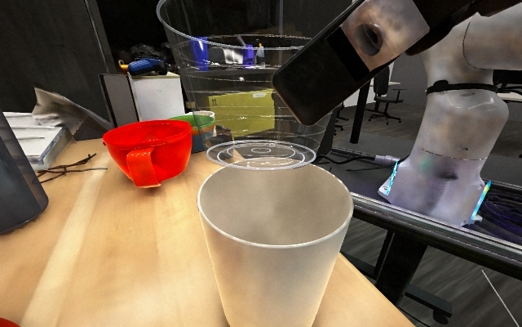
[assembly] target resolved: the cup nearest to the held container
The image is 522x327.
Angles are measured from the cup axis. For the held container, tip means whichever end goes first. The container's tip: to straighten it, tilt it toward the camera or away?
Away, by 9°.

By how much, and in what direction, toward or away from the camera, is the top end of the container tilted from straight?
9° away from the camera

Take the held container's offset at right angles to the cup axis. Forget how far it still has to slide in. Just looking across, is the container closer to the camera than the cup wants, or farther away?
closer

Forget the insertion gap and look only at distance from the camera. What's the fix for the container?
Move it away from the camera.

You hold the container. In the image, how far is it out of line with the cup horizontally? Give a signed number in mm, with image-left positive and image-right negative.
+7.9 mm

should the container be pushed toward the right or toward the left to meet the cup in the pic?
toward the right
